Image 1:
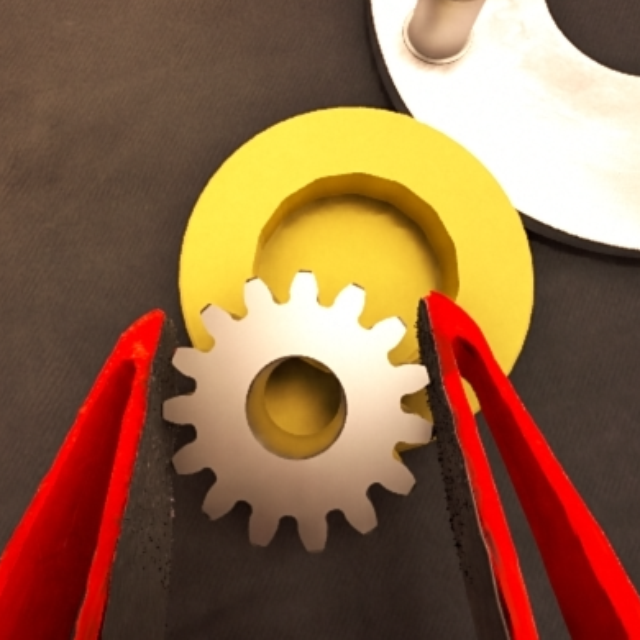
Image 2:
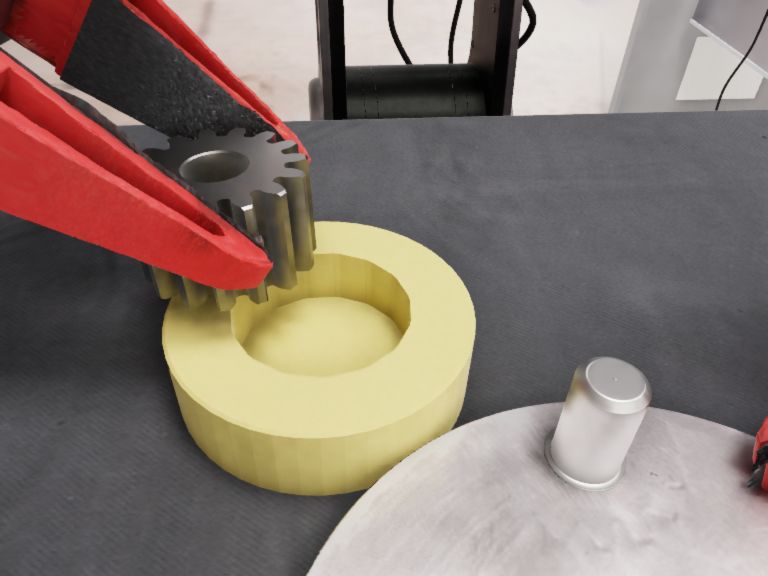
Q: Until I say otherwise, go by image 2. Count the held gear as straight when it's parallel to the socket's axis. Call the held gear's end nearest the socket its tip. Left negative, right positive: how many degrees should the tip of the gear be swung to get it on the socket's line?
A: -2°
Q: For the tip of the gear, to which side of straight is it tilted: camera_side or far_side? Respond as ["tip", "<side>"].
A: ["tip", "camera_side"]
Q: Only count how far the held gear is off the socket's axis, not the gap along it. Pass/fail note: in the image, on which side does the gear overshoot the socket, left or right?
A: Left
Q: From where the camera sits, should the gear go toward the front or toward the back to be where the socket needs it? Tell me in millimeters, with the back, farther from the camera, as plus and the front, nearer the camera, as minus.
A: -18.7 mm
